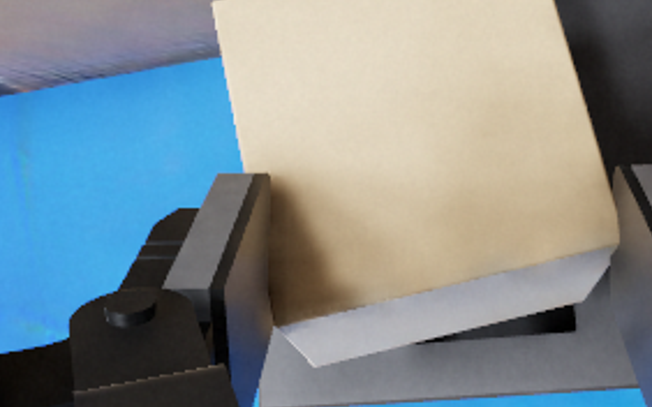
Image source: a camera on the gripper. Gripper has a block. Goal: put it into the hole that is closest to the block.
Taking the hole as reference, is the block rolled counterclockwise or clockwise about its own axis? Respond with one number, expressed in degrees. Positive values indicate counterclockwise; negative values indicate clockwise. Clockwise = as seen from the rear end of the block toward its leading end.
10
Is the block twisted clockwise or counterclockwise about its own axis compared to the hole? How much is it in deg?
Counterclockwise, 10°
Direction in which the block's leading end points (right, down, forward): [0.00, 0.33, 0.95]
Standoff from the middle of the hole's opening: 10 mm
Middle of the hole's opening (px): [432, 207]
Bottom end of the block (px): [418, 202]
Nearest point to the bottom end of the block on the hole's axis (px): [417, 202]
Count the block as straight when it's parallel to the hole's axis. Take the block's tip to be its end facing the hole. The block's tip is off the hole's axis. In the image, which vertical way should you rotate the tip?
Up
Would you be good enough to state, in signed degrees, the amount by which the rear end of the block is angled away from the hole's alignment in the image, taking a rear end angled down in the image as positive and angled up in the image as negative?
-13°
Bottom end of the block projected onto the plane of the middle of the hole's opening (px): [434, 207]
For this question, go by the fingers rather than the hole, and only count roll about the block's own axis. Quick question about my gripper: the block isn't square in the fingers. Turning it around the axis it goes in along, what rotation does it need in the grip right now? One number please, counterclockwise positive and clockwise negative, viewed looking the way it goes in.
-13°
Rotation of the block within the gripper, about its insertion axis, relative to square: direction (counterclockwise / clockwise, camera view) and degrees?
counterclockwise, 13°
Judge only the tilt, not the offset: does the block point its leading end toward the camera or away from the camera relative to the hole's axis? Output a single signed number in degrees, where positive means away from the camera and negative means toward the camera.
12
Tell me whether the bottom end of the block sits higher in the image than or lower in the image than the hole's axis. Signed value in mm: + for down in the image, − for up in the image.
0
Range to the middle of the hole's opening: 21.5 cm
